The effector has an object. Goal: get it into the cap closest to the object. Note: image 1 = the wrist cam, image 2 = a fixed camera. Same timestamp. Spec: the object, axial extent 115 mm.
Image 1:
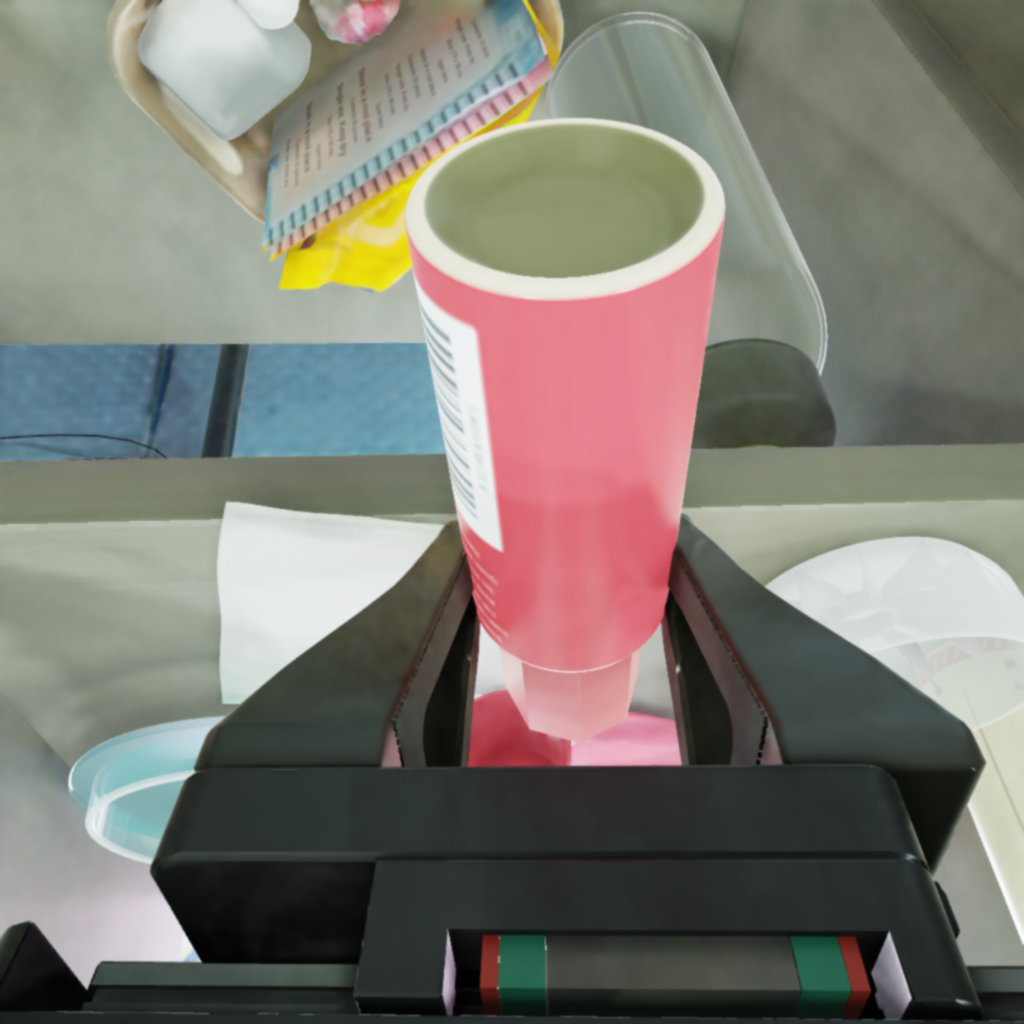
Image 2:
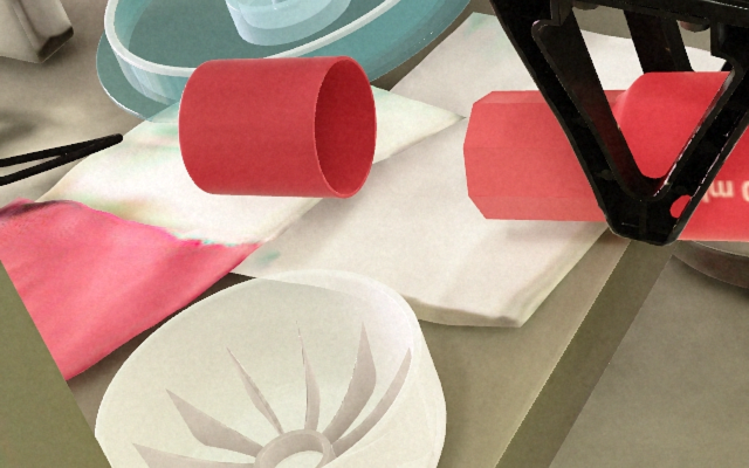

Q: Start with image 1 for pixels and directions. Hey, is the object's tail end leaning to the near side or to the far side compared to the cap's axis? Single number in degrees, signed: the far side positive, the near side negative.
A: 0

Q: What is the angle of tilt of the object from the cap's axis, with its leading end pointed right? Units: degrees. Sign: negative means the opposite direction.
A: -1

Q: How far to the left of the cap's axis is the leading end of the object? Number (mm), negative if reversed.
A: -17

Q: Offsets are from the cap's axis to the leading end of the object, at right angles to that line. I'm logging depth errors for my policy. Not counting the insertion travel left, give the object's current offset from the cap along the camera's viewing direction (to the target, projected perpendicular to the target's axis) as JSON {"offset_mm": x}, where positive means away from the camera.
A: {"offset_mm": -6}

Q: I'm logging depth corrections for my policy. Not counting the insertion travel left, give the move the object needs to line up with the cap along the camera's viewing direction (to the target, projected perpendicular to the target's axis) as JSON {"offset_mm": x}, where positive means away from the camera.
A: {"offset_mm": 6}
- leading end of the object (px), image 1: (571, 680)
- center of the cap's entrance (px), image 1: (506, 748)
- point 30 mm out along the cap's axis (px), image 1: (495, 695)
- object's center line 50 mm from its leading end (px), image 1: (568, 542)
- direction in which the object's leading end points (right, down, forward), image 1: [0.06, 0.62, 0.78]
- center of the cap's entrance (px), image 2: (345, 127)
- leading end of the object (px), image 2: (489, 154)
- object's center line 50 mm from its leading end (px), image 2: (707, 156)
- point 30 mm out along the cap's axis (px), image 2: (461, 127)
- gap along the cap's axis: 44 mm
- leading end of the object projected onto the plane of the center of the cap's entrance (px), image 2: (312, 154)
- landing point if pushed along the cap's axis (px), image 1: (575, 762)

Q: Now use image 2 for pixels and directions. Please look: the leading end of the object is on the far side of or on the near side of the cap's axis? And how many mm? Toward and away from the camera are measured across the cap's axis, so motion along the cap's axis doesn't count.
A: near side, 17 mm

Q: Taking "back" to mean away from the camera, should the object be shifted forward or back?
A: back
